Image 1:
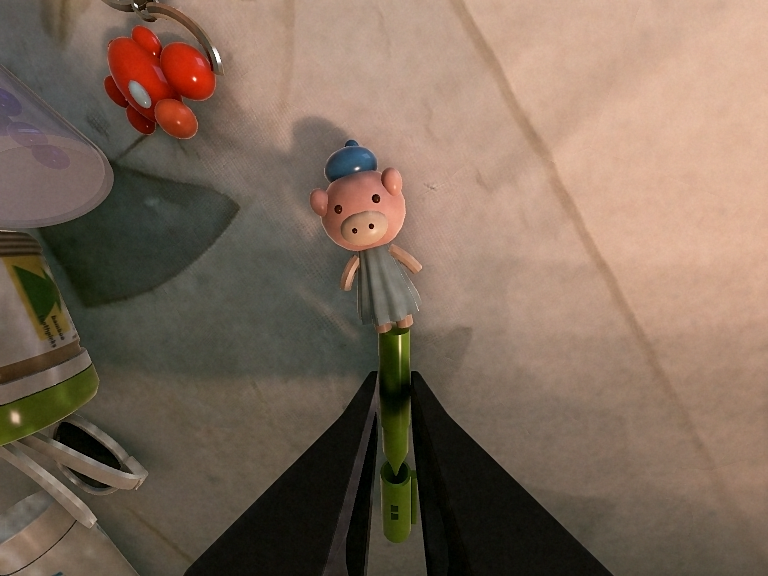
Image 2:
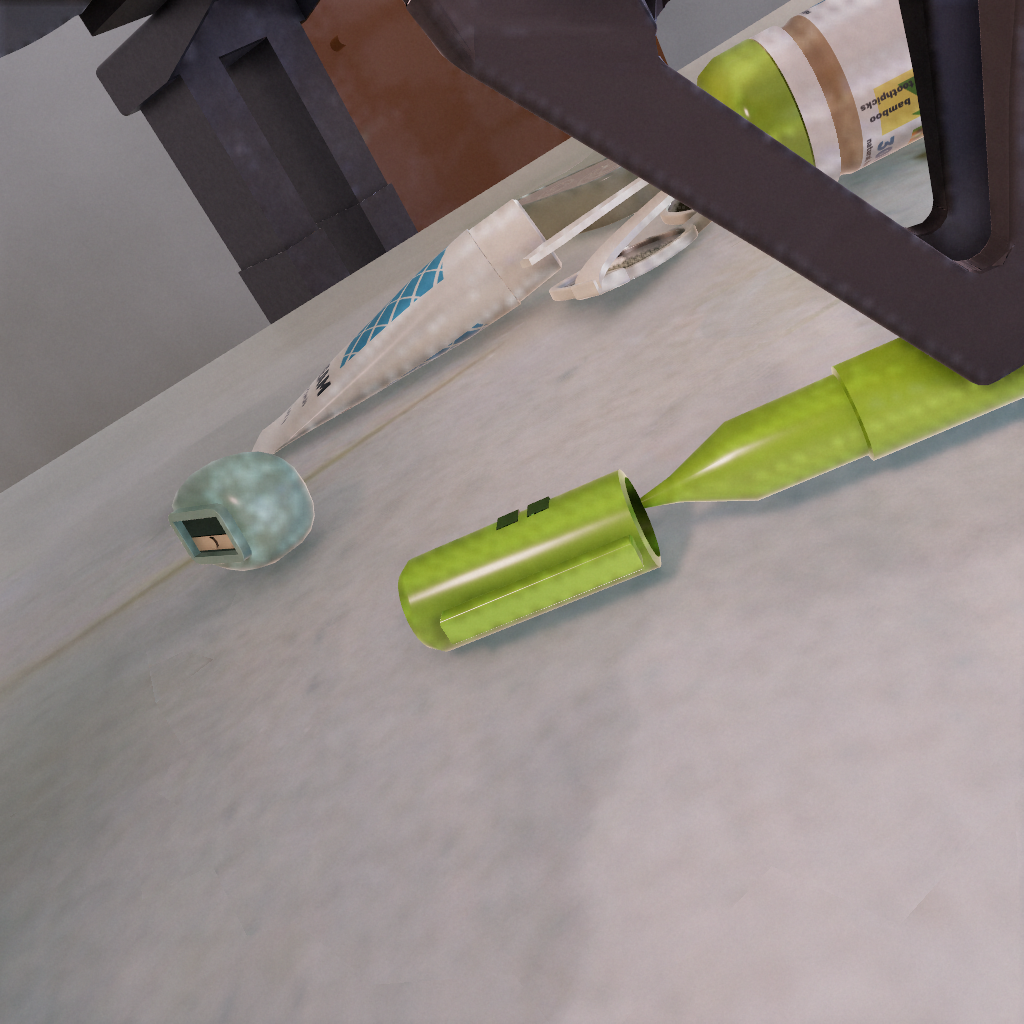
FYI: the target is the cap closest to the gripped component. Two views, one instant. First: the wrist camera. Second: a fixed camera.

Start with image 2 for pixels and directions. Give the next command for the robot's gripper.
It's lined up and straight, so slide it straight in.
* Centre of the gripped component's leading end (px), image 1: (395, 474)
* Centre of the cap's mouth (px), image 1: (395, 471)
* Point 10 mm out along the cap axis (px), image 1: (395, 455)
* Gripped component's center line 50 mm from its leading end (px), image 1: (394, 383)
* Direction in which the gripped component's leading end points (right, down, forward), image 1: [0.02, 0.97, 0.23]
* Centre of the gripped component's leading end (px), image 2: (642, 503)
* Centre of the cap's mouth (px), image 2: (642, 516)
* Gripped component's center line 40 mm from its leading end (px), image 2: (918, 385)
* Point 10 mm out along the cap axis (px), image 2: (707, 490)
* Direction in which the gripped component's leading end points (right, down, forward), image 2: [-0.89, 0.39, 0.25]
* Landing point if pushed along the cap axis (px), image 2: (636, 505)
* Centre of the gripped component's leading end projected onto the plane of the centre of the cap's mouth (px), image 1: (395, 475)

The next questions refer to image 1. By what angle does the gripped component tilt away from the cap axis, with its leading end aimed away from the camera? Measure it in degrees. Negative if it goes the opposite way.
0

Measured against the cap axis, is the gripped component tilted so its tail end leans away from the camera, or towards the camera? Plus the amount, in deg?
0 degrees
